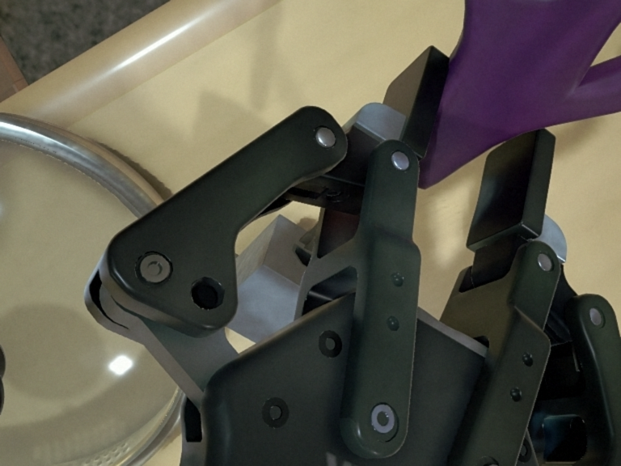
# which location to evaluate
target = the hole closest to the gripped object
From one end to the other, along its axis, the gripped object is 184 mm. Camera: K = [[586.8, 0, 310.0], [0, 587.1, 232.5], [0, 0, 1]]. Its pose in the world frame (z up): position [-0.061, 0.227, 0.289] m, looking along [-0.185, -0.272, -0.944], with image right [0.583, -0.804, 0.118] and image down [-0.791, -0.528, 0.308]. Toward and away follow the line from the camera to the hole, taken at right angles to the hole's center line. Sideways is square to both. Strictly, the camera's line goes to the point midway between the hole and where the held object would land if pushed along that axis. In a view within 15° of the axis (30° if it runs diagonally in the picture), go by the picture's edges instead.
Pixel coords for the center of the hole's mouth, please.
[309, 260]
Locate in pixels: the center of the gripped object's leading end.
[307, 247]
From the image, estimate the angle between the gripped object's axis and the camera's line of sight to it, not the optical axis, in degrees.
39
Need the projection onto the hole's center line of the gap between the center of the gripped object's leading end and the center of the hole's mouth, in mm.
2
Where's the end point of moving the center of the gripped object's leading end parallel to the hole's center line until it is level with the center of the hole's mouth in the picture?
[304, 250]
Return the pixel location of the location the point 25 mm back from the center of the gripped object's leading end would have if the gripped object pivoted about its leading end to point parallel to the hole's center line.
[343, 215]
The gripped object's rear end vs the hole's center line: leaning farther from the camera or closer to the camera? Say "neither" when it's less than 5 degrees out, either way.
closer
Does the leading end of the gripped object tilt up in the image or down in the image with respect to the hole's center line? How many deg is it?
0 degrees
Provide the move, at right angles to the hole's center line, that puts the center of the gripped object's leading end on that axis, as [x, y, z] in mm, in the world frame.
[-2.0, -3.6, 3.2]
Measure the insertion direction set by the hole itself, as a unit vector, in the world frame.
[-0.85, 0.00, -0.52]
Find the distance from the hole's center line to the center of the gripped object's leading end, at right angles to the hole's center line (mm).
5
